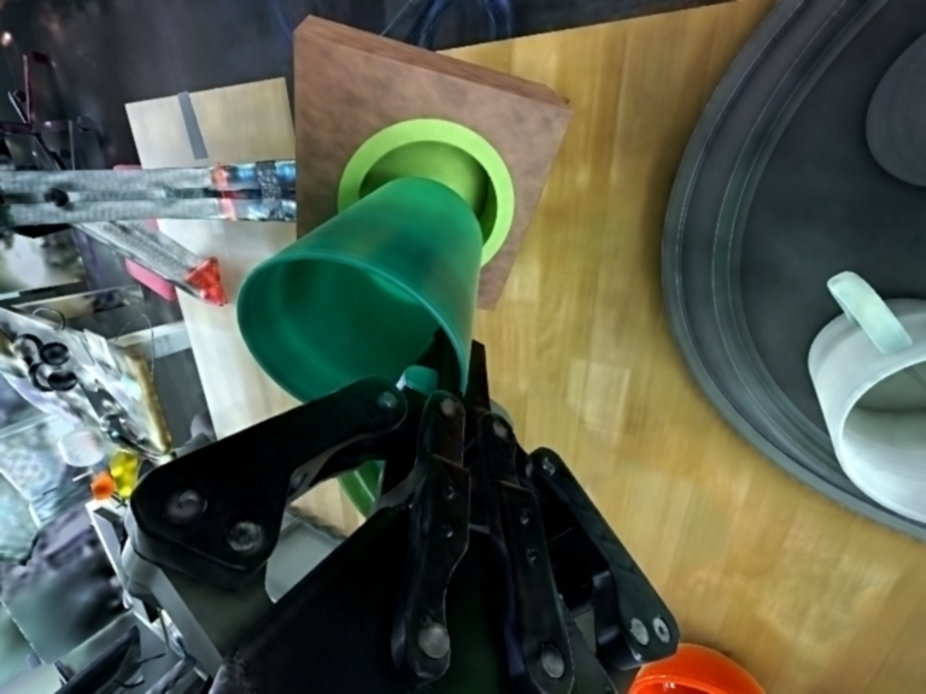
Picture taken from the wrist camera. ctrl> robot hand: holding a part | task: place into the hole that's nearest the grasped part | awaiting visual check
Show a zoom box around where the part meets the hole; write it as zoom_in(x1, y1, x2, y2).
zoom_in(240, 130, 620, 510)
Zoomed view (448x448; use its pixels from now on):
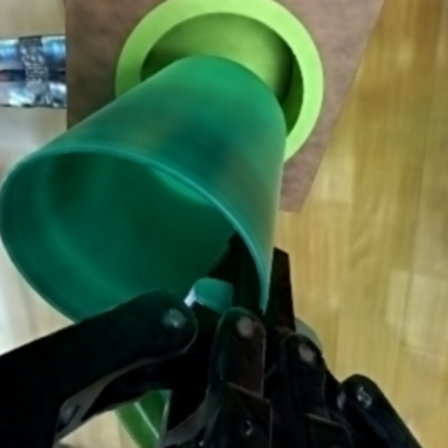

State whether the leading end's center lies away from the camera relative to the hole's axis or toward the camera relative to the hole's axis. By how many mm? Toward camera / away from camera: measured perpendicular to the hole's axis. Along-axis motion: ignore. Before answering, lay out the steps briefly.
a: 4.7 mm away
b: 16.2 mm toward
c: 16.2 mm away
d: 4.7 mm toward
Leading end at [216, 126], hole at [222, 100]
Gap along the axis ≈ 10.8 mm
Pushed straight in, it lands at [214, 112]
Its miss has a component of 10.9 px away from the camera
Scale that way ≈ 2.3 px/mm
Offset = 10.9 / 2.3 = 4.7 mm
Final answer: a

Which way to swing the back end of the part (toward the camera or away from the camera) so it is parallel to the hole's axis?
Away

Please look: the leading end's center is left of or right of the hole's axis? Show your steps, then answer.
Leading end at [216, 126], hole at [222, 100]
Gap along the axis ≈ 10.8 mm
Pushed straight in, it lands at [214, 112]
Its miss has a component of 9.6 px left
Scale that way ≈ 2.47 px/mm
Offset = 9.6 / 2.47 = 3.9 mm
Final answer: Left
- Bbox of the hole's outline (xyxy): [137, 12, 303, 169]
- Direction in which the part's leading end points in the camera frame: [0.21, -0.67, 0.72]
